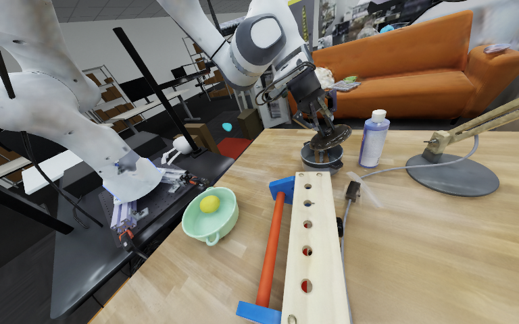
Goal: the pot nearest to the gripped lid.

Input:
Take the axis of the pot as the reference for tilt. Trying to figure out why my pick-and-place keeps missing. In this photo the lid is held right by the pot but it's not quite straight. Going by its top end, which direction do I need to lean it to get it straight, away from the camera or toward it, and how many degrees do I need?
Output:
Toward the camera, 5°
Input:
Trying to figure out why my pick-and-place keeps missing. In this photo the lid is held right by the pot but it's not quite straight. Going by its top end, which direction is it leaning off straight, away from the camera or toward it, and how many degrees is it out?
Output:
Away from the camera, 5°
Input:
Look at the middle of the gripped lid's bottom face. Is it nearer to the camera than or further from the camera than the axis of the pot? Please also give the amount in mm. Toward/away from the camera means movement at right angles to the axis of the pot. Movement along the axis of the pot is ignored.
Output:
Hard to tell from this view: probably between 10 mm further and 32 mm further. A closer look or another angle would help.
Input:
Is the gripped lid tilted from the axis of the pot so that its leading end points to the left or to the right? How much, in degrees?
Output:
right, 21°
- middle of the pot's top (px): [320, 150]
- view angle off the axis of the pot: 54°
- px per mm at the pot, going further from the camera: 0.2
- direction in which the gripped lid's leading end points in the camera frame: [0.55, 0.76, 0.35]
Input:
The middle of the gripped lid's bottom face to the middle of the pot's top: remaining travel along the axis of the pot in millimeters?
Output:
Unclear from this far: about 15 to 68 mm. A closer look would help.
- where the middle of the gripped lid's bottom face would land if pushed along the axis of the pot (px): [329, 145]
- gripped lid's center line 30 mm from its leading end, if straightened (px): [329, 129]
